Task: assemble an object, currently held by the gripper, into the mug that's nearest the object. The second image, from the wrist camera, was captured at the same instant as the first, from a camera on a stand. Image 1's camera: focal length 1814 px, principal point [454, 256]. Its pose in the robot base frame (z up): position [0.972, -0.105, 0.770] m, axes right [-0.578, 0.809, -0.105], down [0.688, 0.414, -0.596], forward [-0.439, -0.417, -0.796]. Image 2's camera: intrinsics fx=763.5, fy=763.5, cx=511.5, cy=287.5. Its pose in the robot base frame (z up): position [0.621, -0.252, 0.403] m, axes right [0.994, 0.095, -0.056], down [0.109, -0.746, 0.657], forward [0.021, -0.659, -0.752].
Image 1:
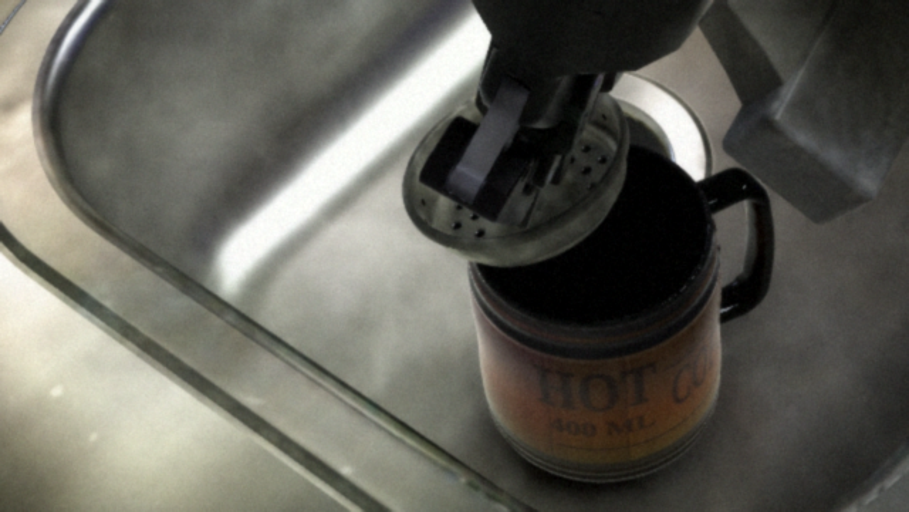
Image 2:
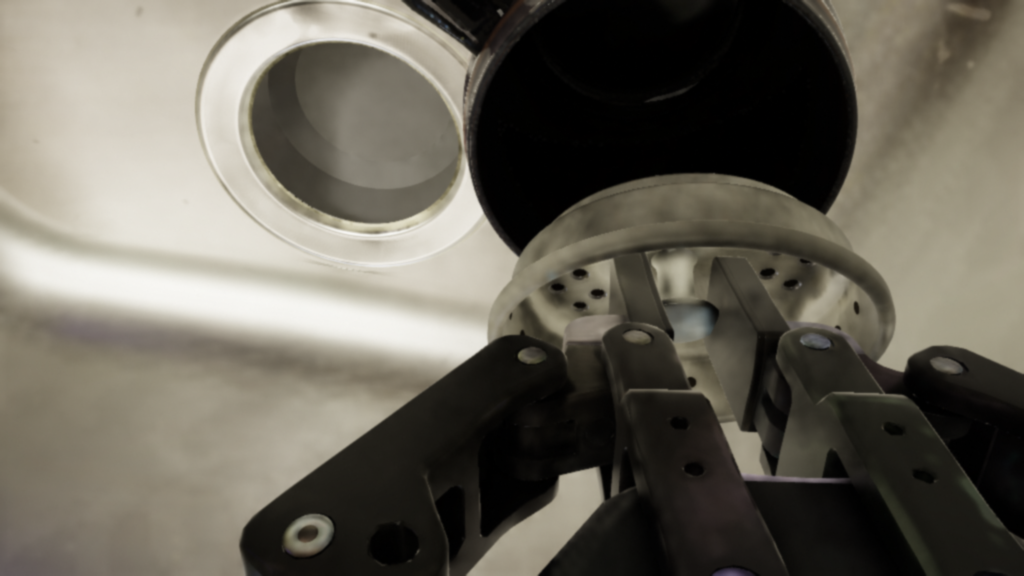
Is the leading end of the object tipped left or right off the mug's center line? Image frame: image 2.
Right
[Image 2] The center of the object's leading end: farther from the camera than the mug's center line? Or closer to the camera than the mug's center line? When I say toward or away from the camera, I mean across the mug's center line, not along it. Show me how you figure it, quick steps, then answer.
Image 2: leading end at [674, 259], mug at [658, 160]
Image 1: leading end at [534, 203], mug at [590, 229]
Let g be the gap along the axis, d the offset away from image 2's camera, and s the offset to the right in image 2
s ≈ 0.1 mm
In image 2 it looks 22.5 mm out along the axis: 0.53 g + 0.85 d = 22.5
In image 1 it looks -19.4 mm across the axis (right is positive): -0.96 d - 0.27 s = -19.4
Solving: g = 10.1 mm, d = 20.2 mm
=> Farther
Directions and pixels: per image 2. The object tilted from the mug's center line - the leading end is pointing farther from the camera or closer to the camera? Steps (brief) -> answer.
Leading end at [674, 259]
20 mm back along its center line: [680, 337]
If it were straight, that would be at [684, 320]
The difference has a component of 19.3 px farther from the camera
At about 3.4 px/mm, that's 19.3 / 3.4 = 5.7 mm
Its back end leans asin(5.7 / 20) = 17° that way, so its leading end points closer to the camera
=> Closer
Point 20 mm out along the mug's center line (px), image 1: [588, 193]
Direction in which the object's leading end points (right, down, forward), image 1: [0.35, 0.67, 0.65]
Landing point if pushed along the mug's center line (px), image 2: [670, 232]
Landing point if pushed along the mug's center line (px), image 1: [536, 221]
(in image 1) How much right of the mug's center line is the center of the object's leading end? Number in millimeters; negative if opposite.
-19.2
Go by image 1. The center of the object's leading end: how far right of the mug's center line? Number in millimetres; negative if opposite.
-19.2
